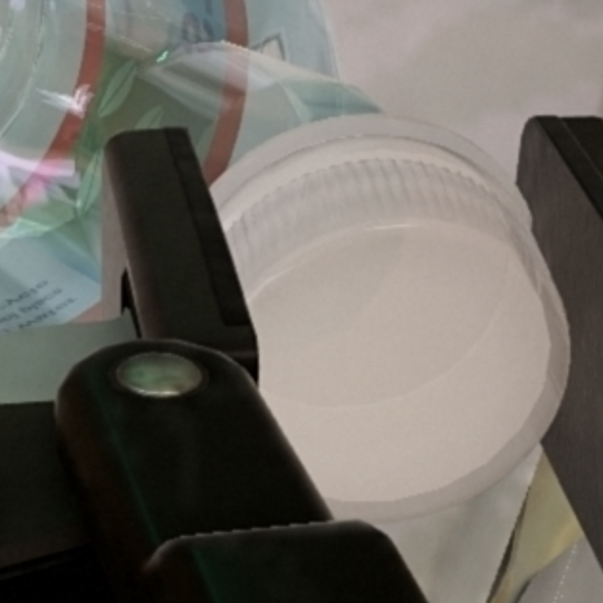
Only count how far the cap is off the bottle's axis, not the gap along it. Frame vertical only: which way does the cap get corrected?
Toward the top
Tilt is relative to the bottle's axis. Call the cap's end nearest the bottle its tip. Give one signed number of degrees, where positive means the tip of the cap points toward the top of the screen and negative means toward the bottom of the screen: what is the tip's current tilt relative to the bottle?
22
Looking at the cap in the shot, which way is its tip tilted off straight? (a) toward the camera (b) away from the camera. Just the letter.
b
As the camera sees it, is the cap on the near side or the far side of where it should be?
the near side
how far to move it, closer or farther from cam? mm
farther, 4 mm
